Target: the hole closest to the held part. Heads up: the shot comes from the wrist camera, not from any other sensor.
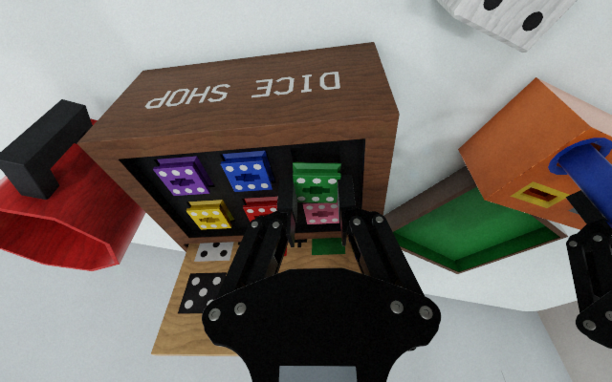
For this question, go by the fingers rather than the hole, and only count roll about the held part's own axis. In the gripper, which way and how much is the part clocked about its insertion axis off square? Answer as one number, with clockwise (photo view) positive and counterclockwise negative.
5.8°
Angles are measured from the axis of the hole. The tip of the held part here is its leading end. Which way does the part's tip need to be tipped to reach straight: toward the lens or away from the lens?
Away from the lens, by 3.7°.
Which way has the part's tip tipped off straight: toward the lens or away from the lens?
Toward the lens, by 3.7°.
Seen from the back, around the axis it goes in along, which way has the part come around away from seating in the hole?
Clockwise
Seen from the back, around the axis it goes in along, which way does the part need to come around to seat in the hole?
Counterclockwise
